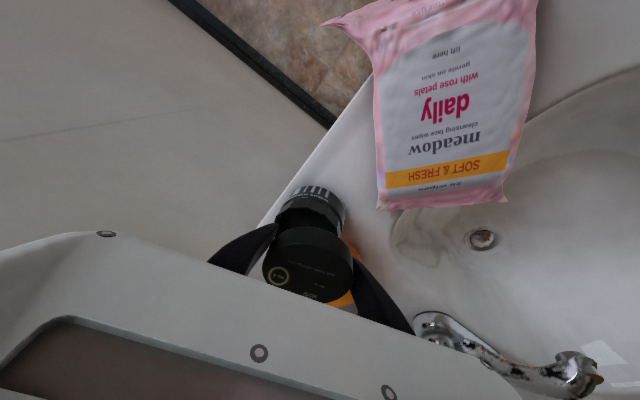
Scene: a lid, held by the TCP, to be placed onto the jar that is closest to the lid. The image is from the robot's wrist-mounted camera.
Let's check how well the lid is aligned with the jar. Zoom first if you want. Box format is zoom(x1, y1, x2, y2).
zoom(230, 150, 390, 310)
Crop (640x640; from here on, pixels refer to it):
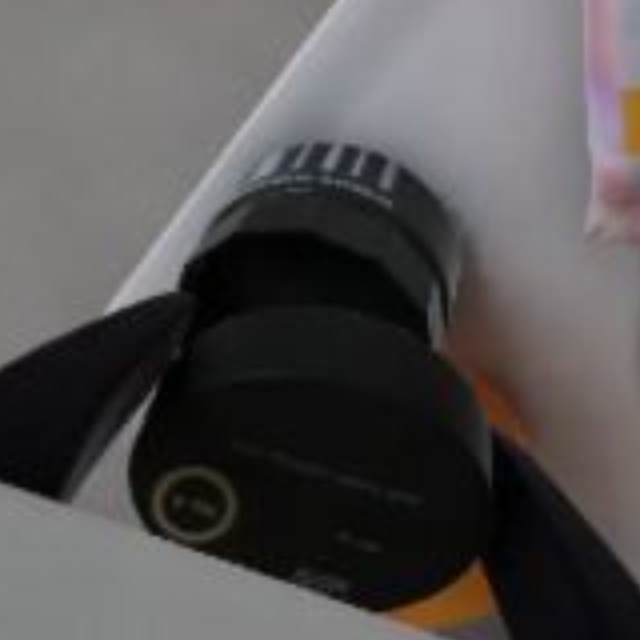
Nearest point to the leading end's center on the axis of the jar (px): (272, 408)

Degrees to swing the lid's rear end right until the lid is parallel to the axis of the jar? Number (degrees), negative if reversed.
-7
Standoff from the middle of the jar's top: 21.5 mm
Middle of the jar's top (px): (298, 344)
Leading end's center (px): (320, 435)
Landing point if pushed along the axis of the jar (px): (342, 370)

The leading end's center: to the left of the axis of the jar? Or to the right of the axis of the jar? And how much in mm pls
11.9 mm right
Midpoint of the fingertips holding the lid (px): (326, 393)
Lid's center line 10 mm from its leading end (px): (313, 472)
